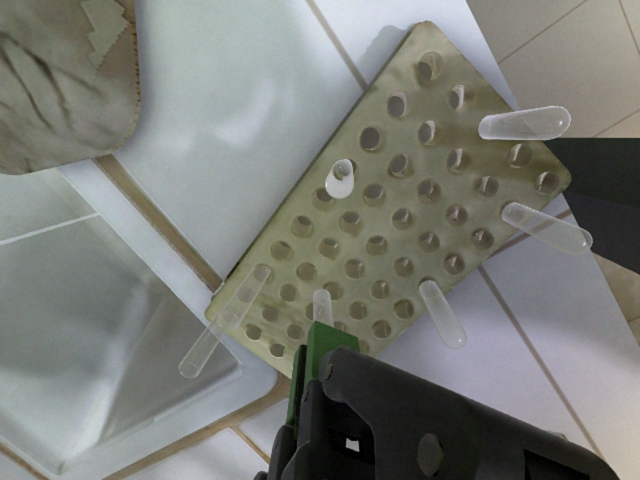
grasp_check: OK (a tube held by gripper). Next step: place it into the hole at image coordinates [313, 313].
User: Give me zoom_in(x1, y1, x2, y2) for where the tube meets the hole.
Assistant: zoom_in(280, 240, 380, 340)
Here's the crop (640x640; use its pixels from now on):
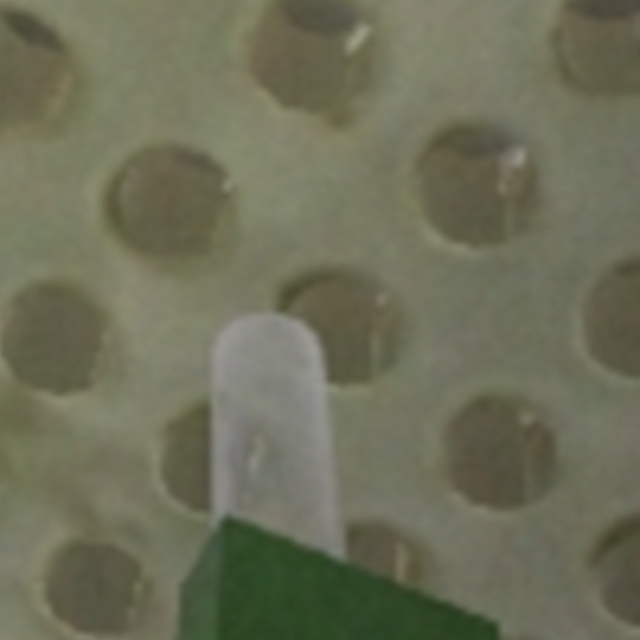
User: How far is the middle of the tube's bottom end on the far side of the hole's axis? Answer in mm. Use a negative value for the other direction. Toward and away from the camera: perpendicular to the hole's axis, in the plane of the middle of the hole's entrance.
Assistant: -14.7
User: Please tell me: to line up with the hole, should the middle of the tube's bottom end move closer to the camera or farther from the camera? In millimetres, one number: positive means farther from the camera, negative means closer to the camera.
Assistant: 14.7
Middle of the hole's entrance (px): x=216, y=467
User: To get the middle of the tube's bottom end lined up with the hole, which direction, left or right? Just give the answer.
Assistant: Left
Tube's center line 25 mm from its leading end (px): x=276, y=508
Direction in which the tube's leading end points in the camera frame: [-0.03, -0.35, 0.94]
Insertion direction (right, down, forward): [0.09, -0.34, 0.94]
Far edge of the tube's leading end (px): x=257, y=406
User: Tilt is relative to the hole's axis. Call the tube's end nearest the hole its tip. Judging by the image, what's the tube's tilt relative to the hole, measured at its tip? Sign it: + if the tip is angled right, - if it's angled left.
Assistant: -7.1°
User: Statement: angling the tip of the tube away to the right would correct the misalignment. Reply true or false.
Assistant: true
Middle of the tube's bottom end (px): x=266, y=358
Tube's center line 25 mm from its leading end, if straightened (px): x=241, y=505
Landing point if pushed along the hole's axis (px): x=267, y=352
